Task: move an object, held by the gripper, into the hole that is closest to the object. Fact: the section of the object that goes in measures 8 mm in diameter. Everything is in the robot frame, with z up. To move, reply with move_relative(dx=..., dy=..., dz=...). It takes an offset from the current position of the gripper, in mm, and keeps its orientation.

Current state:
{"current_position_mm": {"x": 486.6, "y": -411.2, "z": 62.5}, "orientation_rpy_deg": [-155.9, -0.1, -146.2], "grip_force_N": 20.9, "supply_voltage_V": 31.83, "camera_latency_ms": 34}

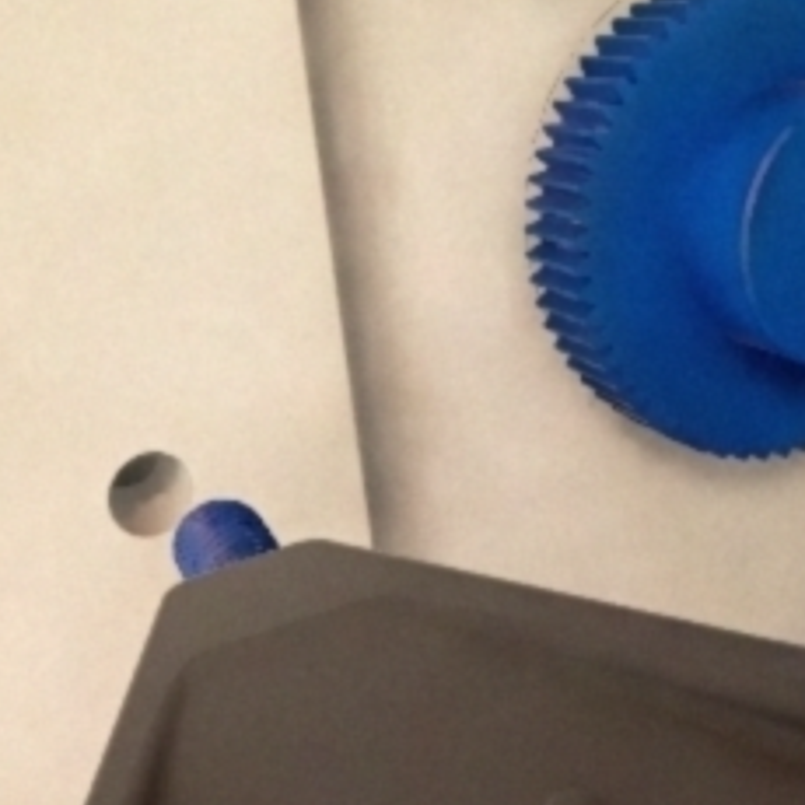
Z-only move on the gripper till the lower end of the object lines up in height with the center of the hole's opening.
move_relative(dx=0.0, dy=0.0, dz=-22.0)

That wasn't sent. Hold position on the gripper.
move_relative(dx=0.0, dy=0.0, dz=0.0)

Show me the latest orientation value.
[-155.9, -0.1, -146.2]
